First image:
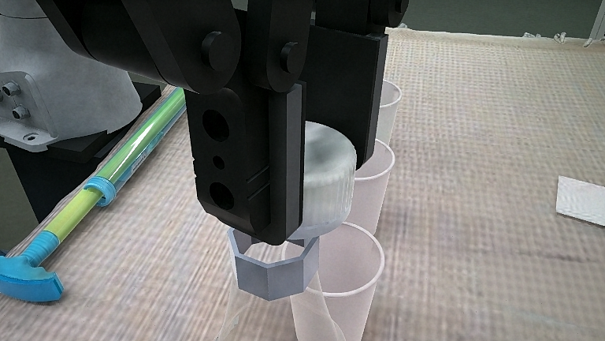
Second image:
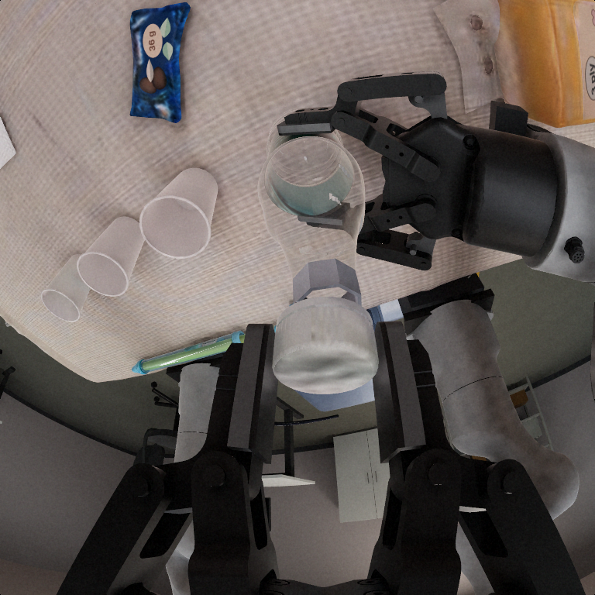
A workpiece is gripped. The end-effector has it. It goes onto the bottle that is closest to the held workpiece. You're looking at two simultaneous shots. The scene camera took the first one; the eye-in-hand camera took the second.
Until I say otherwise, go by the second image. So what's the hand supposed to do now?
Tilt the workpiece's tail end 4° right, pivoting on its leading end. Shift the workpiece 2 mm right and 5 mm away from the camera. Then guide it straight on.
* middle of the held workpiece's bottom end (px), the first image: (292,201)
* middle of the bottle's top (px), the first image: (272,233)
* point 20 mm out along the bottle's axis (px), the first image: (269,177)
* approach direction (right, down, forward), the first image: [0.00, 0.80, 0.59]
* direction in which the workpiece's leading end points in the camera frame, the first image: [-0.04, 0.84, 0.55]
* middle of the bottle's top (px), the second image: (328,309)
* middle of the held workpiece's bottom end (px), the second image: (324,328)
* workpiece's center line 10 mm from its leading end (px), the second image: (325,355)
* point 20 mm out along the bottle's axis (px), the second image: (334,356)
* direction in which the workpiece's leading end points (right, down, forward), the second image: [0.03, -0.74, 0.67]
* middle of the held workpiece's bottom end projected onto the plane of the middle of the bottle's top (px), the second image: (321,300)
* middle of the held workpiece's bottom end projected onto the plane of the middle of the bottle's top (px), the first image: (293,234)
